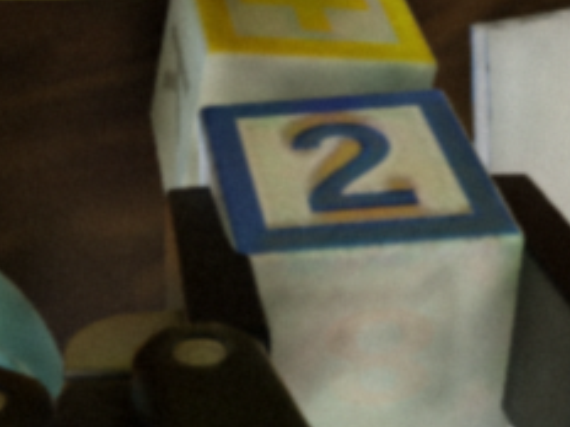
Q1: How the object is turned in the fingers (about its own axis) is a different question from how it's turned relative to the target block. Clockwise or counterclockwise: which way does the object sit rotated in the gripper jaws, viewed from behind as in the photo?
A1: Counterclockwise
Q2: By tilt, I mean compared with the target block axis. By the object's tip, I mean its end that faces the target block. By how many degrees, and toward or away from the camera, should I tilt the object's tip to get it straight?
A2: 5 degrees, toward the camera.
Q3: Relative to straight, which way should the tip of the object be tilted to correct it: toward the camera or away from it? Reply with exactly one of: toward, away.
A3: toward
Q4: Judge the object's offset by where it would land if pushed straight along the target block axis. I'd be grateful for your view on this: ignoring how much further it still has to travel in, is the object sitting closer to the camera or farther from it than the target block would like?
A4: farther
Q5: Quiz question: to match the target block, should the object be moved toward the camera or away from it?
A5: Toward it
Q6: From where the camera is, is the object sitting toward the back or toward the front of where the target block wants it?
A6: back
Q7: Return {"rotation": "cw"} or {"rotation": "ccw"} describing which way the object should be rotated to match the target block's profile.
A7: {"rotation": "cw"}
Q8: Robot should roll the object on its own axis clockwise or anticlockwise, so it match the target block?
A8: clockwise
